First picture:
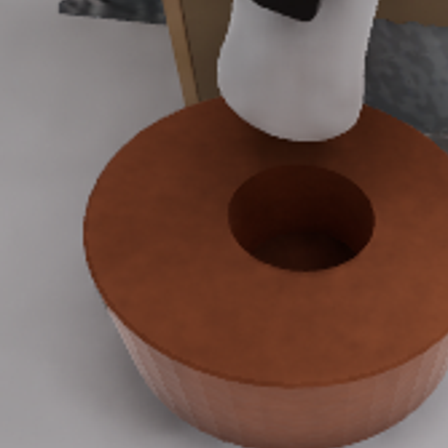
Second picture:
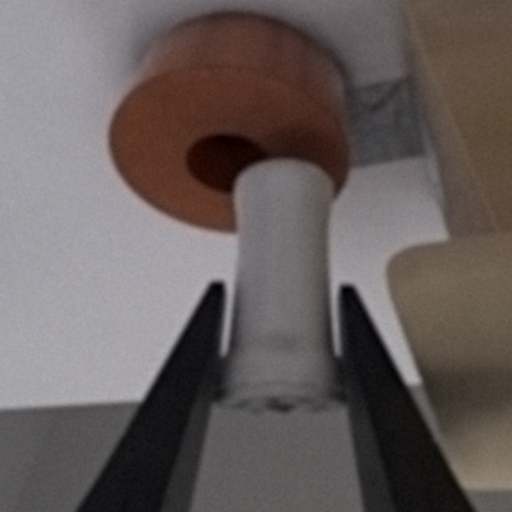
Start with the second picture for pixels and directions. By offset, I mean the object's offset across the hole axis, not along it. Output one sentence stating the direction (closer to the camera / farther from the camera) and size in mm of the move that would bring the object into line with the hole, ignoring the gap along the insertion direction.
Move it 11.3 mm farther from the camera.

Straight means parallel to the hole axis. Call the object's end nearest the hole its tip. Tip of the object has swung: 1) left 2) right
1

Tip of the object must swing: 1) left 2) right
2

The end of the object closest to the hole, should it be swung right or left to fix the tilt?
It should be swung right.

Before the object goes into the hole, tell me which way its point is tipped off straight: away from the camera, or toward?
Toward

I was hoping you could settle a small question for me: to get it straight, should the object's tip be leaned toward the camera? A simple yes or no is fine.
No

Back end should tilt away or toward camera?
toward

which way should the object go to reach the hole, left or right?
left
